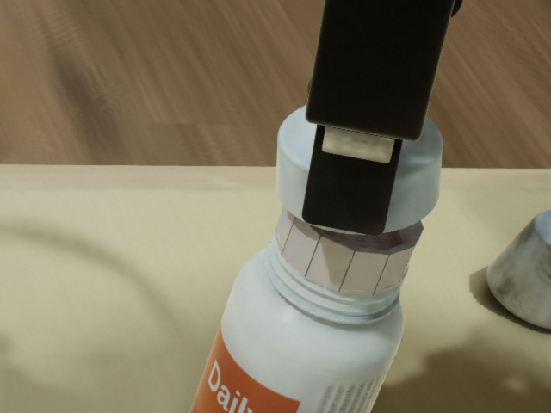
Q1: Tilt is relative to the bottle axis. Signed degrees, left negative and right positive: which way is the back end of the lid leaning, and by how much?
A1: -15°

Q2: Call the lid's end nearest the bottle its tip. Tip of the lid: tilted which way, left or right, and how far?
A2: 15° to the right

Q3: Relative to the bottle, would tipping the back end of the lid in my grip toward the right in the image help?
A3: Yes

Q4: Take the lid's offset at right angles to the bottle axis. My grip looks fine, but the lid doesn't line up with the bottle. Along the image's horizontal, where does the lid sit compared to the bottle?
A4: To the left of it.

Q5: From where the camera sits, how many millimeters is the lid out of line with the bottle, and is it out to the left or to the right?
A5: 1.9 mm, to the left

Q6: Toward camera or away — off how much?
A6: 0.8 mm toward the camera.

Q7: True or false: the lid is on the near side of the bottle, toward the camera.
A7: True
